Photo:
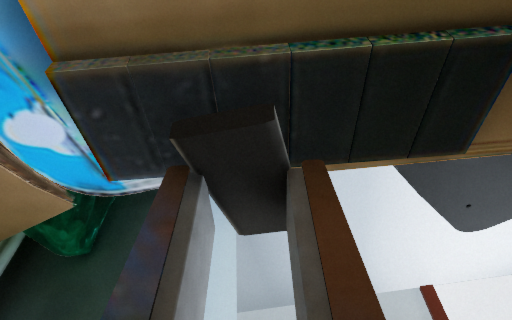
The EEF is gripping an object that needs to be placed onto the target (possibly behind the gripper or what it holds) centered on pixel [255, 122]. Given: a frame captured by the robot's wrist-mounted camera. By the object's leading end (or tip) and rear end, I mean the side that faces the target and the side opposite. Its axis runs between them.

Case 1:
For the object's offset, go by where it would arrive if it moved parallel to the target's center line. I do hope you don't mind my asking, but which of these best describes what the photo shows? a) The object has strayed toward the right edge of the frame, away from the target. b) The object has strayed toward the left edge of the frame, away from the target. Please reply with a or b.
b
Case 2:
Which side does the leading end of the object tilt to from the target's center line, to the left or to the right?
Right
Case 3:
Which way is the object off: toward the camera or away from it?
Toward the camera, 3 mm.
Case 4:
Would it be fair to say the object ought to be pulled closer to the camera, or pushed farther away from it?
pushed
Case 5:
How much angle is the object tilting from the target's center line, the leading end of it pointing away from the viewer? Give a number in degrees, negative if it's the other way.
-8
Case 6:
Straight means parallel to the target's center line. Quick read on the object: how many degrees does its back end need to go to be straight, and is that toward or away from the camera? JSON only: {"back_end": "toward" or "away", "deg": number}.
{"back_end": "toward", "deg": 8}
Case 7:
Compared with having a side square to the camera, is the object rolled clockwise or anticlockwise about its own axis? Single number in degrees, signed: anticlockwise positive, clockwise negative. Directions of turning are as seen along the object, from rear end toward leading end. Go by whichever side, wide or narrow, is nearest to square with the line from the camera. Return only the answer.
14
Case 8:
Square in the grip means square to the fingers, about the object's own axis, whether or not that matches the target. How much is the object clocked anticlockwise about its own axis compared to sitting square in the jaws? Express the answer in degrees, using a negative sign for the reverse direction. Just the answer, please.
11
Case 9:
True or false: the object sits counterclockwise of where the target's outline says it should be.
True.
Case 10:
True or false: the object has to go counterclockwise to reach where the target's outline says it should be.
False.
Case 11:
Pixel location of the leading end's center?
[251, 176]
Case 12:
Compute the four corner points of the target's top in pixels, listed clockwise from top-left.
[207, 57], [291, 50], [289, 168], [228, 173]
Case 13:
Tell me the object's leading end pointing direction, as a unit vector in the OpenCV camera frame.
[-0.02, -0.80, 0.59]
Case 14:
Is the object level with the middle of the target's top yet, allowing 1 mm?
No
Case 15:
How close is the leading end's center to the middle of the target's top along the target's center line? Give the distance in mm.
23 mm
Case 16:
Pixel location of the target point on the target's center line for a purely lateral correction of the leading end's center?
[260, 183]
